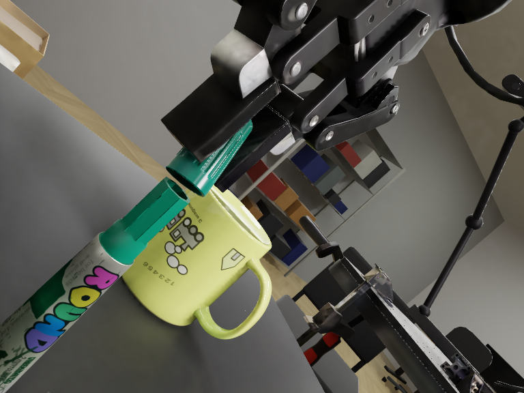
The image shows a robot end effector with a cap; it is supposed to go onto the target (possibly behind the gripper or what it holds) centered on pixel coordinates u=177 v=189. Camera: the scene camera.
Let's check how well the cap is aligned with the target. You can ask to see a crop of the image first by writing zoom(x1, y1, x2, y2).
zoom(140, 130, 240, 230)
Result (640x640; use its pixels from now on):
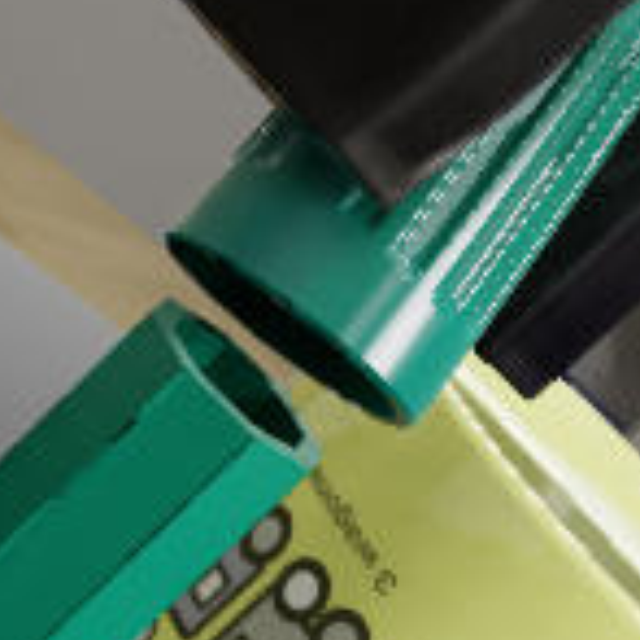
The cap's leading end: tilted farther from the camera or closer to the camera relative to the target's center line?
Closer
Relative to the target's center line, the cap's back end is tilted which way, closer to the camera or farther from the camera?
Farther
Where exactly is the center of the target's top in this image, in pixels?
(239, 383)
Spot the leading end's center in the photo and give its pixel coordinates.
(288, 336)
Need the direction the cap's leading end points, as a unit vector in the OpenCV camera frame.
[-0.57, 0.79, -0.23]
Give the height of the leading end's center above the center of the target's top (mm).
3.7 mm
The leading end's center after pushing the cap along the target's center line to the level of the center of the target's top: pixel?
(241, 382)
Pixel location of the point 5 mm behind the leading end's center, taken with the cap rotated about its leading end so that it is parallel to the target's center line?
(352, 274)
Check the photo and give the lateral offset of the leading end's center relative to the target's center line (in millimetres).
0.4 mm
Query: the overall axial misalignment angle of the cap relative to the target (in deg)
22.2 deg
